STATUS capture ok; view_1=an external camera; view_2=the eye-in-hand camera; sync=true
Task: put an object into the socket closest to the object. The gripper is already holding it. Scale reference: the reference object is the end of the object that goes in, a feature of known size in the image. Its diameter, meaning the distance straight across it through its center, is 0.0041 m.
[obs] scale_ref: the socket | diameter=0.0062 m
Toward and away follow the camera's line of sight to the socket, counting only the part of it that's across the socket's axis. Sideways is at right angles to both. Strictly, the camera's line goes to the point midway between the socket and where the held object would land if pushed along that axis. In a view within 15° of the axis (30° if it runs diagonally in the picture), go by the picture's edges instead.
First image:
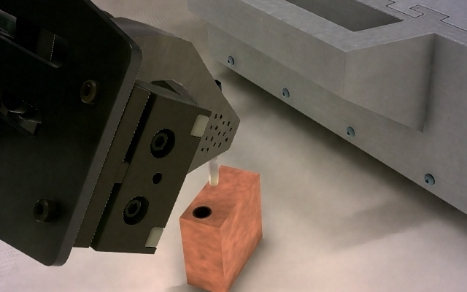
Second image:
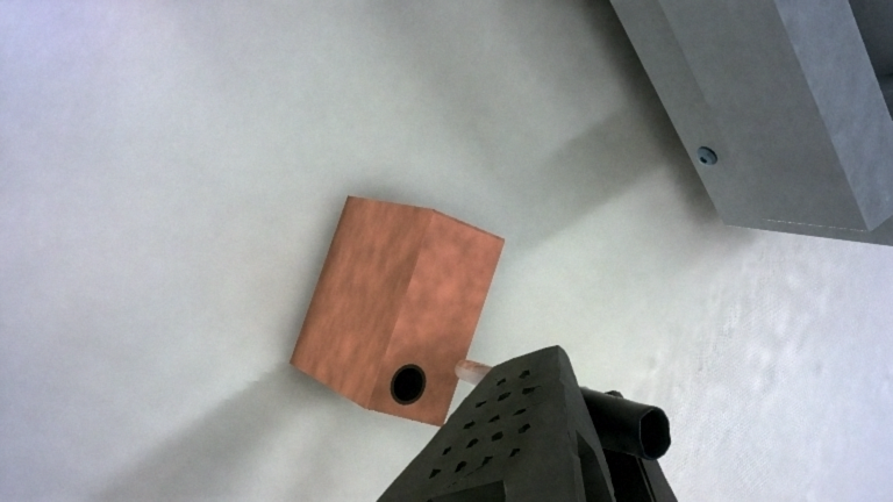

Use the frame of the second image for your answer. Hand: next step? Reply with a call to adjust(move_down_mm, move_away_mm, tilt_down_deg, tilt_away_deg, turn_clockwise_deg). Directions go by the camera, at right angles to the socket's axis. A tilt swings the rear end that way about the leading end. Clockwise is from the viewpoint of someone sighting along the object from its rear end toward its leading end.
adjust(6.5, -2.0, 5, -1, 0)

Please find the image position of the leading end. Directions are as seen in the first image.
[213, 184]

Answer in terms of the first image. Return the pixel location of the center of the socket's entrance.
[202, 212]

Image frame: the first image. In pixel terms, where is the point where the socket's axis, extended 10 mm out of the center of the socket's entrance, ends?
[200, 191]

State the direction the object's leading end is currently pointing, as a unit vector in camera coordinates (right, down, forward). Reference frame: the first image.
[0.00, 0.86, 0.52]

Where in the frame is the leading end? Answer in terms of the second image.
[460, 368]

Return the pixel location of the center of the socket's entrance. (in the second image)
[408, 384]

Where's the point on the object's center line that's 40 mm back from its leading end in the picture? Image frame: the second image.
[633, 418]

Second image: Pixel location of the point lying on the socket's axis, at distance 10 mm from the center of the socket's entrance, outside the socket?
[437, 399]

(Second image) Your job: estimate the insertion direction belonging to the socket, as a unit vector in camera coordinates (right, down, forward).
[-0.54, -0.12, 0.84]

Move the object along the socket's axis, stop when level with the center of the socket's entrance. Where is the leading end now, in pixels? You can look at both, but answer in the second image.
[431, 355]

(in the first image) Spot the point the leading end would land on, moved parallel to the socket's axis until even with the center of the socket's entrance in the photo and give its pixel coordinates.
[215, 204]
